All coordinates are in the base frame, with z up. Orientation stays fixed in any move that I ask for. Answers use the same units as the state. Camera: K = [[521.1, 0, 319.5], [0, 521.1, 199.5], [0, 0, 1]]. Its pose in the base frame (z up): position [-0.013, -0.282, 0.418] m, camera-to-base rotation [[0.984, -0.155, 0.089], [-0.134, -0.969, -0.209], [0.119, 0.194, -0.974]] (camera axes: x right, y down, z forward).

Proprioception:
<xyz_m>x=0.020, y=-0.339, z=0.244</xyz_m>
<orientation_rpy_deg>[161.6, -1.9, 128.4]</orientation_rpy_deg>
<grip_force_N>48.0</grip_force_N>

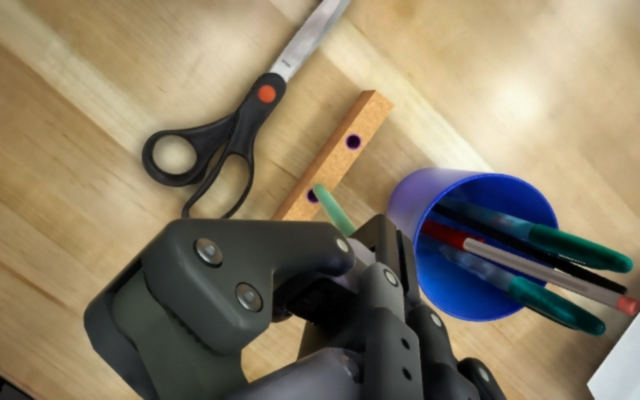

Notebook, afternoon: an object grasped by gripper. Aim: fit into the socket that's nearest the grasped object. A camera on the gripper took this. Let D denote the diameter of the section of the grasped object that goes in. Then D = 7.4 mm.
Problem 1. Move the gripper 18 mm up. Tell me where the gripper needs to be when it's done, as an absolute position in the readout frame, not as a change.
x=0.020, y=-0.339, z=0.262
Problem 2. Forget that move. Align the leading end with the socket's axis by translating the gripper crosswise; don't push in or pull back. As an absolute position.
x=0.017, y=-0.344, z=0.244
